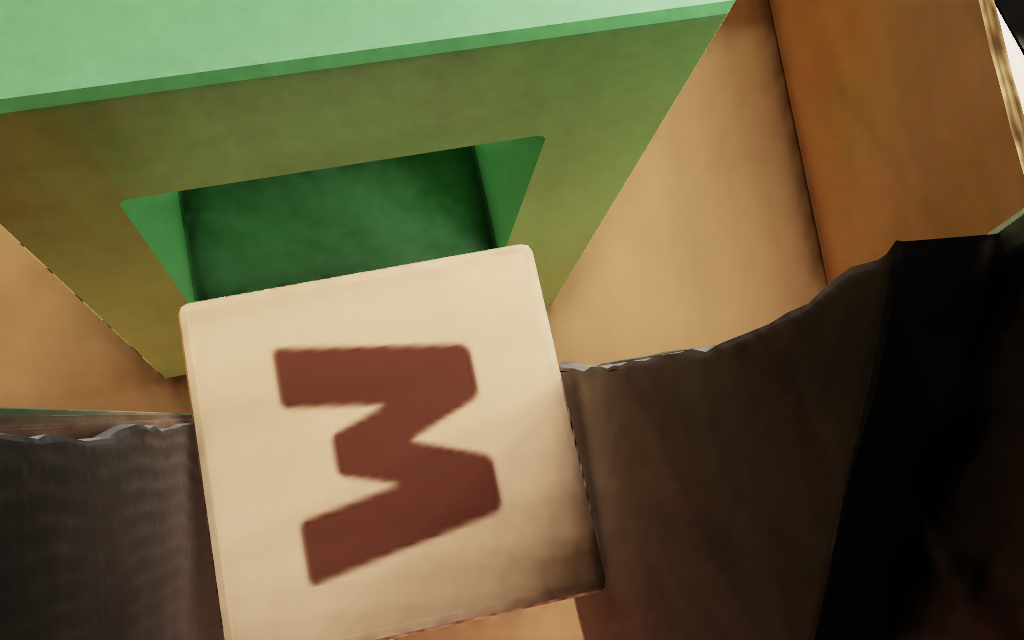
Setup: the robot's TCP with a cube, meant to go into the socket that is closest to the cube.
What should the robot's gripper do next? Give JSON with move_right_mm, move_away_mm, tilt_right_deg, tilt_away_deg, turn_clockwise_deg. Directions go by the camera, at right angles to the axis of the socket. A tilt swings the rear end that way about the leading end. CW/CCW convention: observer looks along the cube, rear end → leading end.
{"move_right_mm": -0.5, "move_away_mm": 0.1, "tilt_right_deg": 1, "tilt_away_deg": 0, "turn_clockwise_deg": 3}

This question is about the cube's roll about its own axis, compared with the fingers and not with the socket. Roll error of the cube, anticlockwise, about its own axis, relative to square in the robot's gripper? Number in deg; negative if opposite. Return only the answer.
0

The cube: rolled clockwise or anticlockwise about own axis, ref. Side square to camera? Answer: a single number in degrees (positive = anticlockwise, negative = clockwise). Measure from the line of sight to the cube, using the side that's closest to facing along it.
1
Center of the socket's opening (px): [347, 238]
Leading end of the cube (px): [367, 316]
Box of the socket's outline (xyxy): [116, 134, 547, 316]
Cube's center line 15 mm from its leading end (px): [395, 466]
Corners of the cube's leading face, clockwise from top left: [174, 302], [531, 239], [505, 326], [242, 376]
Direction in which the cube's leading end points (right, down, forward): [-0.21, -0.95, 0.23]
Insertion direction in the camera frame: [-0.22, -0.95, 0.22]
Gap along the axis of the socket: 8.4 mm
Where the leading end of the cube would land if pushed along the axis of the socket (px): [352, 237]
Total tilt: 1°
